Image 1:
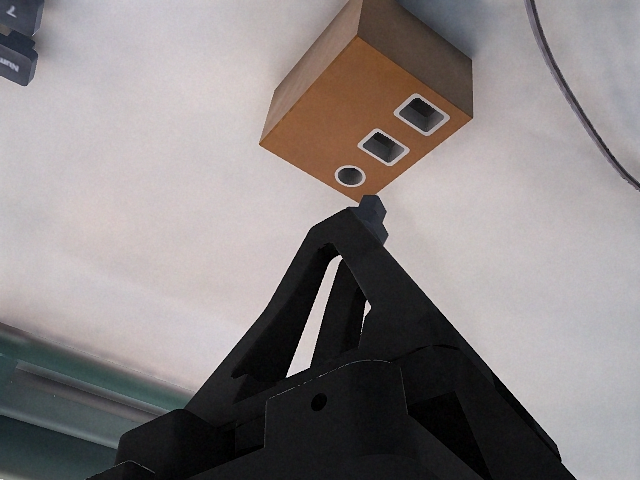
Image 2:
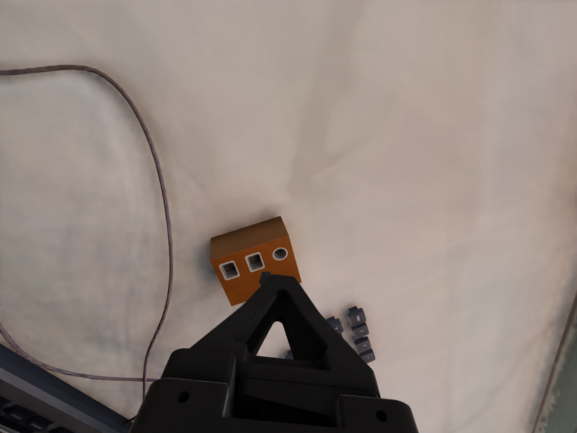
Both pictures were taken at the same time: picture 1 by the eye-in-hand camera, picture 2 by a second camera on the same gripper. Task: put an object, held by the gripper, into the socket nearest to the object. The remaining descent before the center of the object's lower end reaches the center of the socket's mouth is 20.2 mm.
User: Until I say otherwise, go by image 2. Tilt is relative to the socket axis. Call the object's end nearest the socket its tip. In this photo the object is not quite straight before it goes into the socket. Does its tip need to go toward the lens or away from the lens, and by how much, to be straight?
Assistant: Away from the lens, 6°
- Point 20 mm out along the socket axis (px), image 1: (378, 193)
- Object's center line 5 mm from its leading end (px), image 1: (369, 216)
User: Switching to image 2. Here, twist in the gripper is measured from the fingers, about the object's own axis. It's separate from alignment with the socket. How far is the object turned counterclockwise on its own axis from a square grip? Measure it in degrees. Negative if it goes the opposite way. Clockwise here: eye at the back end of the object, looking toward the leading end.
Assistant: -12
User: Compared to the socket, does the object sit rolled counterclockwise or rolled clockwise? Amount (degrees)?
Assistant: Clockwise, 31°
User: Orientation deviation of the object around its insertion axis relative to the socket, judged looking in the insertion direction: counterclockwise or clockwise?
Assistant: clockwise
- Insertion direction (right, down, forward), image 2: [-0.22, -0.45, 0.86]
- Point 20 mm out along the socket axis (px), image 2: (258, 281)
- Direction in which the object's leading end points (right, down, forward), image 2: [-0.45, -0.48, 0.76]
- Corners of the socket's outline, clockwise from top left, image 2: (246, 257), (258, 253), (263, 266), (251, 270)
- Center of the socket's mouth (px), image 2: (255, 262)
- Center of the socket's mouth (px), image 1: (383, 147)
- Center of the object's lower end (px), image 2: (264, 277)
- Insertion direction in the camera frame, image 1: [0.14, -0.79, 0.60]
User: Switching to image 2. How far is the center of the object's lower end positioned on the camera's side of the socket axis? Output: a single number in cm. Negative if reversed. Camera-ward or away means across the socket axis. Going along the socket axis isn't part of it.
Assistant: 0.2
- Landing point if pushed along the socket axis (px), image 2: (260, 258)
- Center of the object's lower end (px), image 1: (374, 203)
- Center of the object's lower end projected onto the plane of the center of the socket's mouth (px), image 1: (380, 157)
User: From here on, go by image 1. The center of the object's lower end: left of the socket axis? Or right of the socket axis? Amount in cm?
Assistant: Left, 0.1 cm
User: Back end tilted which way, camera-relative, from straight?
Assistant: Away from the camera.
